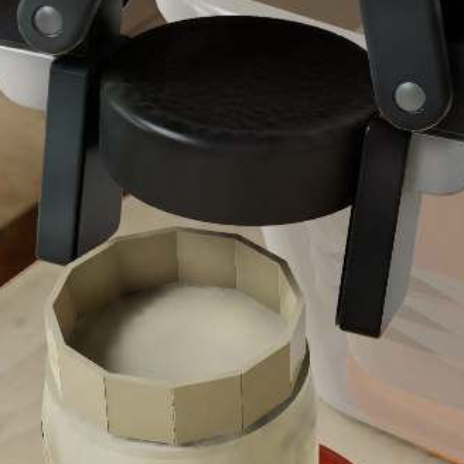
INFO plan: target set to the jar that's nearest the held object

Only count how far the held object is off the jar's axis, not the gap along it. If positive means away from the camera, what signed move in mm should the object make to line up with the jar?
-24 mm
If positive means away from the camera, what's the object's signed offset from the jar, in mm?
+24 mm
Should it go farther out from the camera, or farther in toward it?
Farther in toward the camera, 24 mm.
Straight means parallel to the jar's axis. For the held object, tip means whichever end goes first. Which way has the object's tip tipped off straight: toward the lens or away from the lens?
Toward the lens, by 5°.
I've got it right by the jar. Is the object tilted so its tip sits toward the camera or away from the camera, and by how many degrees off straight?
Tip toward the camera, 5°
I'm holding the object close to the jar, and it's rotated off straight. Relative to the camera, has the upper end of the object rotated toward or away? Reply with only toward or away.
away
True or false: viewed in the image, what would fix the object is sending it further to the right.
False
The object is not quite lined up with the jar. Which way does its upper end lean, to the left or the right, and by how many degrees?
To the right, 5°
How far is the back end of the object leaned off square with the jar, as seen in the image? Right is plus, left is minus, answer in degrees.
5°
